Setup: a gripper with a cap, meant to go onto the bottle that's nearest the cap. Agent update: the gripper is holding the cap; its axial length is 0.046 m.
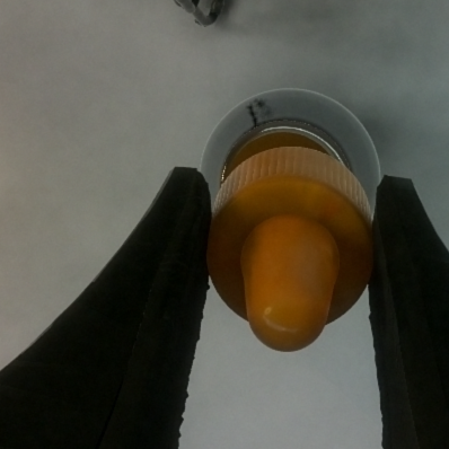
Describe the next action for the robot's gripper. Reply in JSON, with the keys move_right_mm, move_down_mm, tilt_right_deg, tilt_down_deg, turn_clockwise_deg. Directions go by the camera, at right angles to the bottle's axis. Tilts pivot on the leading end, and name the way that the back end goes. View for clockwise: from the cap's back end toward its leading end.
{"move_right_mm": -2.0, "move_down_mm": -5.7, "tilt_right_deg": 0, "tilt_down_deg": -14, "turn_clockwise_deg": 0}
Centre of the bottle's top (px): (284, 191)
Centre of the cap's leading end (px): (292, 222)
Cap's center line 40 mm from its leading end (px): (287, 310)
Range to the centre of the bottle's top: 15.9 cm
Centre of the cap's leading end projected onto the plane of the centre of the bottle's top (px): (293, 217)
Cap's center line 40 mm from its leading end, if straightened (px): (287, 247)
